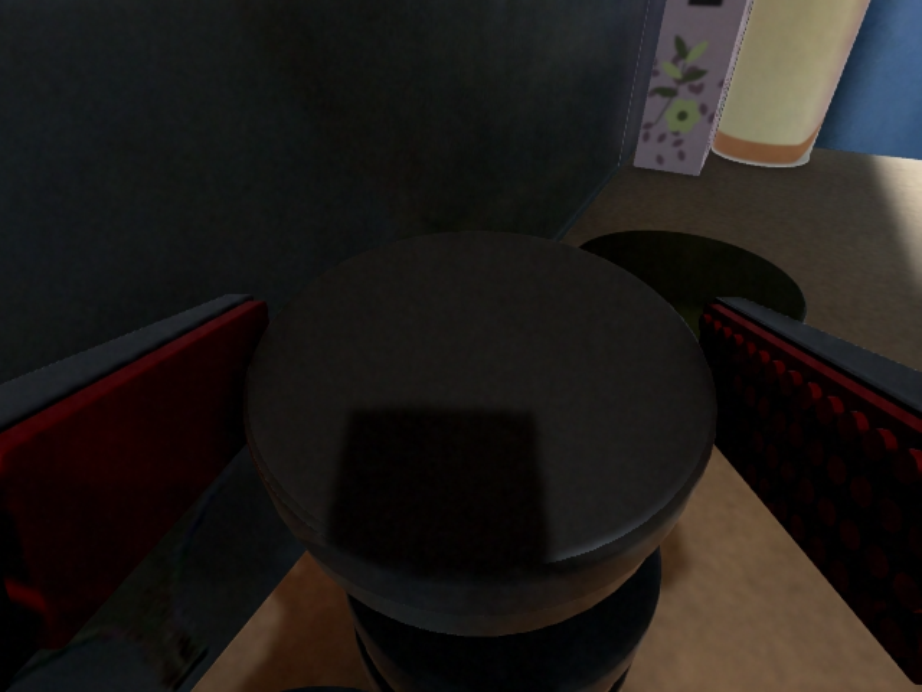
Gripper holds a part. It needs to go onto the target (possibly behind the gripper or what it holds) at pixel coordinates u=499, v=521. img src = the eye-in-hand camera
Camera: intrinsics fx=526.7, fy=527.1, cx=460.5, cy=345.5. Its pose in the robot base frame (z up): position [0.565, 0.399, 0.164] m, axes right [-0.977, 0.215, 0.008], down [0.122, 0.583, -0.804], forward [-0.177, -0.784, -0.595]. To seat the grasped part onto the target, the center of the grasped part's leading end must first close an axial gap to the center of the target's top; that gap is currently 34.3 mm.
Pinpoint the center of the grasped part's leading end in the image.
(476, 436)
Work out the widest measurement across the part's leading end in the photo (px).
385 px
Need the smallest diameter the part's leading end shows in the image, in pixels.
322 px
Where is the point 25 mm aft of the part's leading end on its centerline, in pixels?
(477, 348)
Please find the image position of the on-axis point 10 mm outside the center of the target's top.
(501, 496)
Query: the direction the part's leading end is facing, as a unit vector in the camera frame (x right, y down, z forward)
[0.01, 0.72, 0.69]
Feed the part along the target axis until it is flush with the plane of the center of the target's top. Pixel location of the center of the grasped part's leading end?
(472, 535)
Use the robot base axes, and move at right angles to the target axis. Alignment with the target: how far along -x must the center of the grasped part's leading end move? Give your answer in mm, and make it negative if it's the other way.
7.4
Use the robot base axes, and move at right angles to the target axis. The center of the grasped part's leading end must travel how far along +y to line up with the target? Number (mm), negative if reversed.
-2.3
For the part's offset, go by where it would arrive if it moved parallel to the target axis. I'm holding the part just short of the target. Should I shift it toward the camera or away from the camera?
I should shift it away from the camera.
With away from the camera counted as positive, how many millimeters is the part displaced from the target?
-4.5 mm
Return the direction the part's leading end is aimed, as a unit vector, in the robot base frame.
[-0.04, -0.12, -0.99]
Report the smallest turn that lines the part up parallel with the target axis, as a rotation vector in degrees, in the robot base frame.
[7, -2, 0]
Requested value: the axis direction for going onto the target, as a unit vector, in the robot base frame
[0.00, 0.00, -1.00]
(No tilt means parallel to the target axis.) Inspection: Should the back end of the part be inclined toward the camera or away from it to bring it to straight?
The back end should be inclined 7° away from the camera.
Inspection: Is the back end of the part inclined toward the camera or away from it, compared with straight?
The back end is inclined 7° toward the camera.
